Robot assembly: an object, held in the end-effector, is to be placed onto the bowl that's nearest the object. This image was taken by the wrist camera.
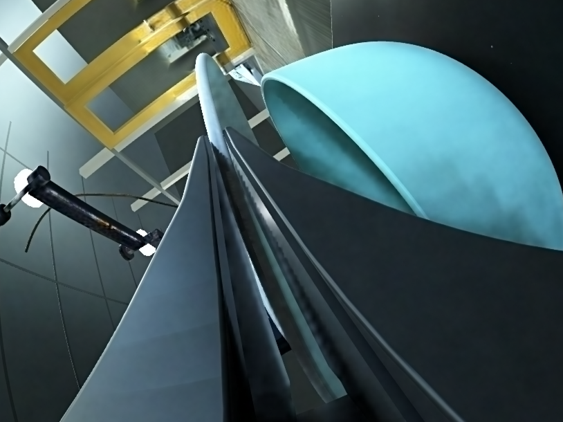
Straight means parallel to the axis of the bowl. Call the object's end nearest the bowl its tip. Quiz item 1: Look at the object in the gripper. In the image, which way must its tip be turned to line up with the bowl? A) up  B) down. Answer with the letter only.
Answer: A
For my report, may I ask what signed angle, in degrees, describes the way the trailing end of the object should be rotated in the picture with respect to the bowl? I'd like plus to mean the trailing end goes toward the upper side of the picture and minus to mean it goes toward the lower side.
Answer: -13°
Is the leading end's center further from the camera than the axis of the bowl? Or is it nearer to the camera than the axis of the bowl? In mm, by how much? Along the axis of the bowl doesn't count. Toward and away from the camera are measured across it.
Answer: Can't tell exactly from this view: probably between 13 mm further and 26 mm further. I'd look again from closer, or from another side.
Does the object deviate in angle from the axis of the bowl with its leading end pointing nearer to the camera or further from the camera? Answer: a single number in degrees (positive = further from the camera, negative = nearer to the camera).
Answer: 0
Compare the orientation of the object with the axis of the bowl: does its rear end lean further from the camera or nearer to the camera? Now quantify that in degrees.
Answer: 0°
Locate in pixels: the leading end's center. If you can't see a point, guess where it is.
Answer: (285, 228)
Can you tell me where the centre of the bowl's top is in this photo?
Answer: (368, 242)
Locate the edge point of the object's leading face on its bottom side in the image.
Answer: (348, 387)
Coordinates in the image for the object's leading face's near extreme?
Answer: (247, 210)
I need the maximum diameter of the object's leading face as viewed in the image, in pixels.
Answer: 385 px
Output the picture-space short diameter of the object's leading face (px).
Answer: 36 px
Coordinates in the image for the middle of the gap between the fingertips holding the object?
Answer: (216, 140)
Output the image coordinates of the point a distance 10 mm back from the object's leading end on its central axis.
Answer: (267, 235)
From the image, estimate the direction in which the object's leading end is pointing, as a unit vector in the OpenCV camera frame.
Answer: [0.92, -0.38, -0.05]
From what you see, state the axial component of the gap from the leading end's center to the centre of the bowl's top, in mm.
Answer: 28 mm
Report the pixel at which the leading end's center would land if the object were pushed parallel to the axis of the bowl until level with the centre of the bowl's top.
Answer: (328, 197)
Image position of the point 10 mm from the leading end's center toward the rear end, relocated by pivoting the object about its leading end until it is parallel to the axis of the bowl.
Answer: (269, 238)
